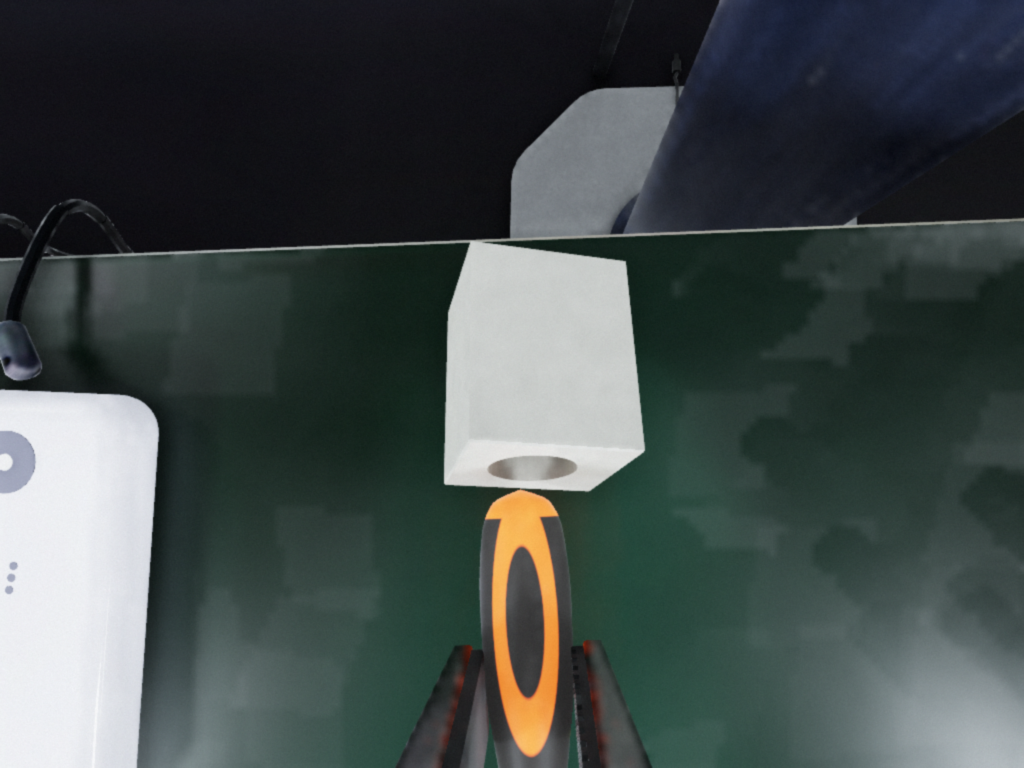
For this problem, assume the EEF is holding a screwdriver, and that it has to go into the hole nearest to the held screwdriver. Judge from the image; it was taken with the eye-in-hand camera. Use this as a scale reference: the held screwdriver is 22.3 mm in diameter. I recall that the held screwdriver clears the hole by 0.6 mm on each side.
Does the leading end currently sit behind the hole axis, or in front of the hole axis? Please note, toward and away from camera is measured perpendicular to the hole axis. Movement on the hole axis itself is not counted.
In front

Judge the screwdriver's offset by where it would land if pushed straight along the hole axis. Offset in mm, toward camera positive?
2.8 mm

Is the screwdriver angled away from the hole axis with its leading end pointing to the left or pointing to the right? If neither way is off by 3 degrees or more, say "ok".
ok

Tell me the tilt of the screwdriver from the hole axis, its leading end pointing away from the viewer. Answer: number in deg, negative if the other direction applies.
-12

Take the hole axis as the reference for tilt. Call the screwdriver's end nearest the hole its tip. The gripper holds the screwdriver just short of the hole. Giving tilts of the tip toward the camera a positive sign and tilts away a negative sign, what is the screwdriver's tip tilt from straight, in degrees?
+12°
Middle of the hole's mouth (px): (532, 468)
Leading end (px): (520, 489)
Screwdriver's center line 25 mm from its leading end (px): (525, 592)
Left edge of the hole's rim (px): (487, 470)
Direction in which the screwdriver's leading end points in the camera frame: [-0.04, -0.98, 0.20]

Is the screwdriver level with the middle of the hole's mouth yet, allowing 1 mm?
No
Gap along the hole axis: 6.1 mm
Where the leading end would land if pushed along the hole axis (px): (519, 466)
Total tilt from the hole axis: 12 degrees
